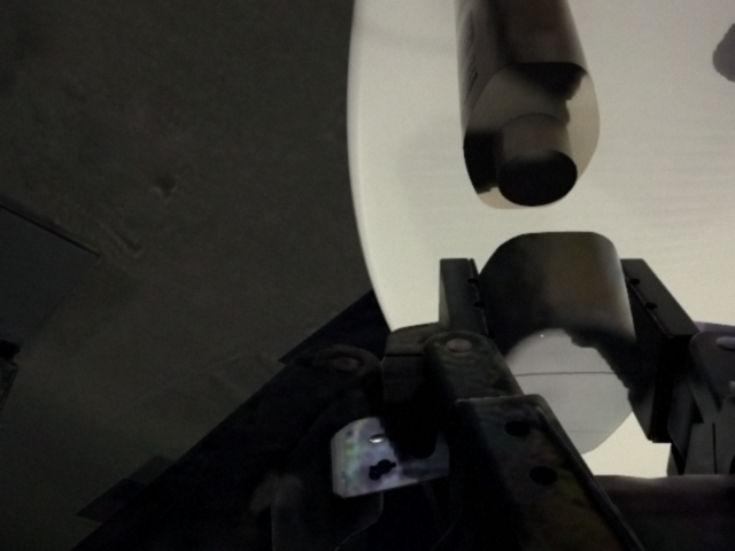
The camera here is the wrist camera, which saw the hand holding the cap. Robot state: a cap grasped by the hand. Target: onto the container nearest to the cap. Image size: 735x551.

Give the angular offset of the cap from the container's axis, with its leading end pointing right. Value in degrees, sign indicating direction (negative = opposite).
-1

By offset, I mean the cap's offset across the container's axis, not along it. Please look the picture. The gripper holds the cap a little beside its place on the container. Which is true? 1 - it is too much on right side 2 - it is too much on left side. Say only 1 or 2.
2

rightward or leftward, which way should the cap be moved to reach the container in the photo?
rightward

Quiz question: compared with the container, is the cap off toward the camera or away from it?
Away from it

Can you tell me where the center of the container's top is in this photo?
(538, 178)

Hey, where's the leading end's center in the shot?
(543, 306)

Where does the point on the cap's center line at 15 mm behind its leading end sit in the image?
(554, 367)

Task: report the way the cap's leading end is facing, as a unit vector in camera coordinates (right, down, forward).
[0.01, -0.76, 0.65]

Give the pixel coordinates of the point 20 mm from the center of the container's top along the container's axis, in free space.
(549, 243)

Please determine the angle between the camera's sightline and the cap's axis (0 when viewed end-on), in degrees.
53°

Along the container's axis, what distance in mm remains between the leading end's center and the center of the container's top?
33 mm

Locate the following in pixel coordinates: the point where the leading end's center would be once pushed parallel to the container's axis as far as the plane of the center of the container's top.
(525, 193)
